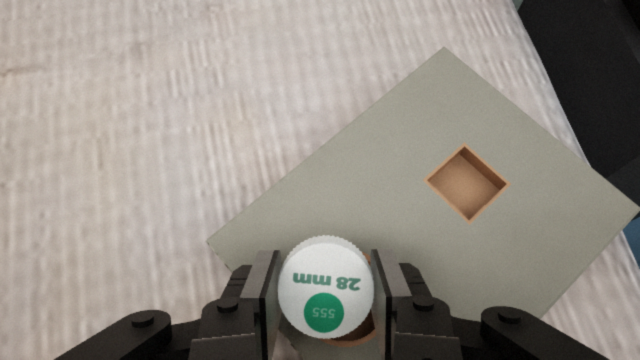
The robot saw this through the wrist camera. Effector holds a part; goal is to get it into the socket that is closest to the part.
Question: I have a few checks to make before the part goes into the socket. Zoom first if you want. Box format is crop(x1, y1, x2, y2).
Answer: crop(230, 160, 420, 350)
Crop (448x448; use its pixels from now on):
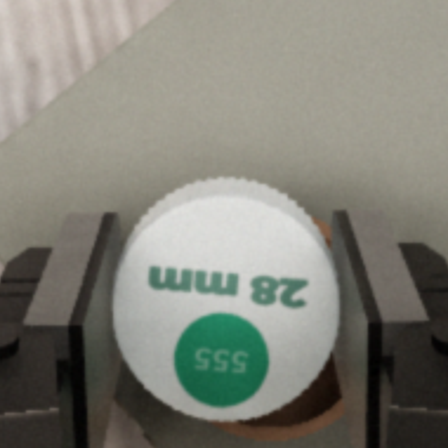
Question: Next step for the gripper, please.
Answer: Tilt the part's tail end 22° toward the top of the picture, pivoting on its lower end. Shift the part 6.7 mm right and 2.5 mm toward the bottom of the picture. Then guide it straight in.
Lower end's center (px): (226, 285)
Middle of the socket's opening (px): (269, 320)
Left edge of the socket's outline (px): (167, 320)
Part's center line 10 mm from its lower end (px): (226, 300)
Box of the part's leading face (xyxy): [118, 176, 334, 393]
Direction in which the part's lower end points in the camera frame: [0.01, 0.00, 1.00]
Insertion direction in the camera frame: [0.01, 0.37, 0.93]
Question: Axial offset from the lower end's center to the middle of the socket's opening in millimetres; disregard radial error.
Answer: Can't tell exactly when looking along the axis: about 1 to 20 mm. A side view would settle it.
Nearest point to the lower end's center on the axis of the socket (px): (274, 302)
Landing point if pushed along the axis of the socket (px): (226, 303)
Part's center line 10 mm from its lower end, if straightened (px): (226, 271)
